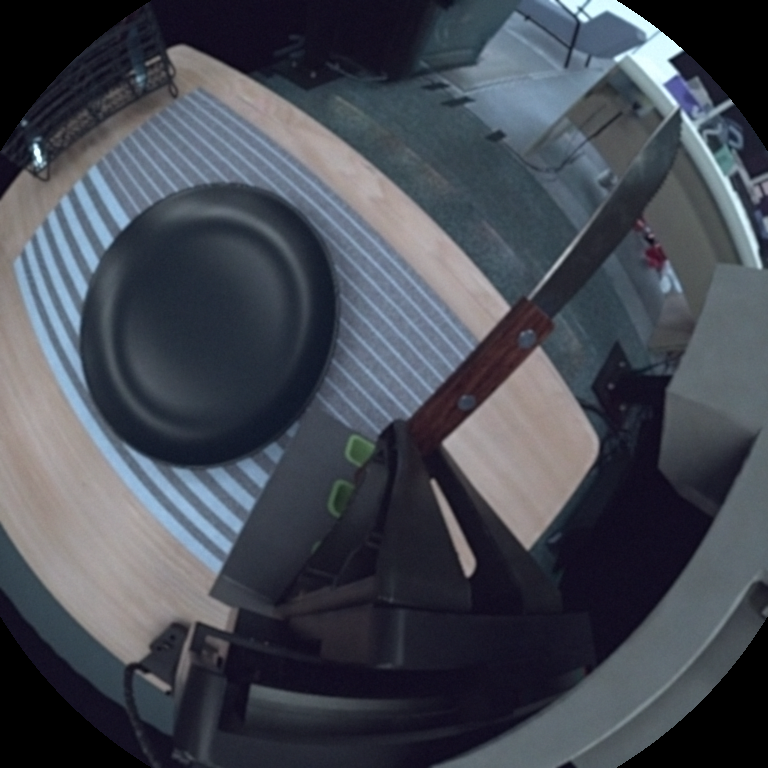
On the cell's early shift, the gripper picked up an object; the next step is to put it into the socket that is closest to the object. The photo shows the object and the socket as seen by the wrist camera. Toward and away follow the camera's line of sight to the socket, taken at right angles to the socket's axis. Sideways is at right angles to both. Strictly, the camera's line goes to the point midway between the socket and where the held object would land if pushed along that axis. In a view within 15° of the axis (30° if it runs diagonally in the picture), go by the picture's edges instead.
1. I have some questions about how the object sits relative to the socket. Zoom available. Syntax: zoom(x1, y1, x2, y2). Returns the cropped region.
zoom(280, 410, 430, 560)
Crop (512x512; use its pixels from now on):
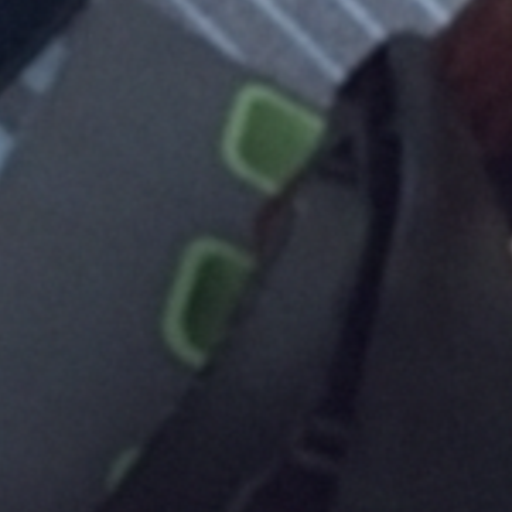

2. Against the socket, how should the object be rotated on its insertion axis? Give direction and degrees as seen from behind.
Clockwise 13°

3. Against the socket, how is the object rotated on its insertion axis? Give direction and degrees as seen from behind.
Anticlockwise 13°

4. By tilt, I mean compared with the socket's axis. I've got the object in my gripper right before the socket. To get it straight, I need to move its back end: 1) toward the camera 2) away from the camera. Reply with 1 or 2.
2

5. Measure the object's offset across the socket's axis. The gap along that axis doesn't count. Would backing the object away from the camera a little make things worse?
Yes

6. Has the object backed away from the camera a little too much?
Yes
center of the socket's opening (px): (258, 325)
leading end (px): (295, 259)
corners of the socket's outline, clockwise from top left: (204, 243), (333, 311), (315, 410), (173, 340)
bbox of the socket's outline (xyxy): [173, 243, 333, 410]
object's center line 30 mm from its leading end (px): (430, 134)
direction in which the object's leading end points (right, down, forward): [-0.54, 0.67, 0.52]
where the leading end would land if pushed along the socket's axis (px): (270, 284)
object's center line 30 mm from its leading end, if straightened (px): (431, 119)
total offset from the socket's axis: 8 mm
